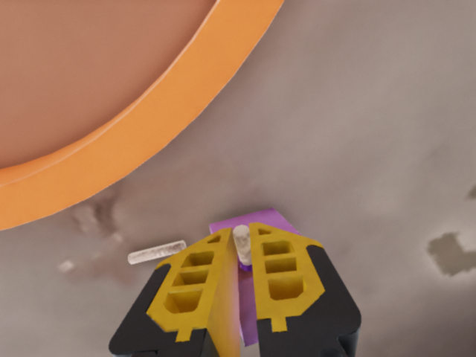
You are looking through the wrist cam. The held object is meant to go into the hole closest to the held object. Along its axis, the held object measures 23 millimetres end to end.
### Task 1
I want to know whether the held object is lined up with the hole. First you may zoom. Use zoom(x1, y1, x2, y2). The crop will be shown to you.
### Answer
zoom(210, 190, 310, 290)
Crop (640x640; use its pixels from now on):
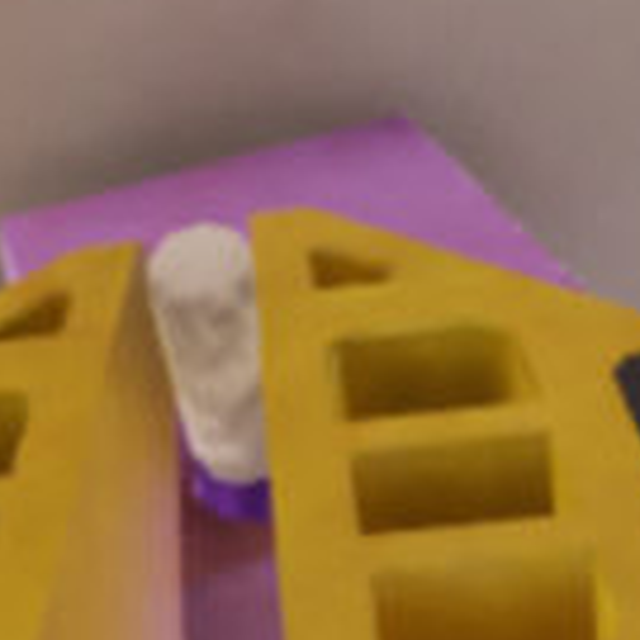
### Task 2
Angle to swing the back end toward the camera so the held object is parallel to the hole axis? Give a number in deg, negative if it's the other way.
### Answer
-23
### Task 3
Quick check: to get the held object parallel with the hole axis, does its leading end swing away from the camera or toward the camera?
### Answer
Toward
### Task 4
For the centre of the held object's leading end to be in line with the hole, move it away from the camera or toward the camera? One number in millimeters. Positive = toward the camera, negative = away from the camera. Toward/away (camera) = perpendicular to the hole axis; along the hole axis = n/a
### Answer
+1
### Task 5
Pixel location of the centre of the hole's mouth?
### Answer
[271, 471]
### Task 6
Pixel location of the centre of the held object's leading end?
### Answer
[244, 446]
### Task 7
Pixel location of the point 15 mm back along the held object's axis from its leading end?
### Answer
[216, 329]
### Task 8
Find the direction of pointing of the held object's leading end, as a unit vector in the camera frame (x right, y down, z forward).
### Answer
[0.16, 0.74, 0.66]
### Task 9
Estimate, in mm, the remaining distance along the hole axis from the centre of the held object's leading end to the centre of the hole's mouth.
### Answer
2 mm
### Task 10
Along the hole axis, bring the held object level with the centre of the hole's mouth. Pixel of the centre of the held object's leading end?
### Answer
[248, 470]
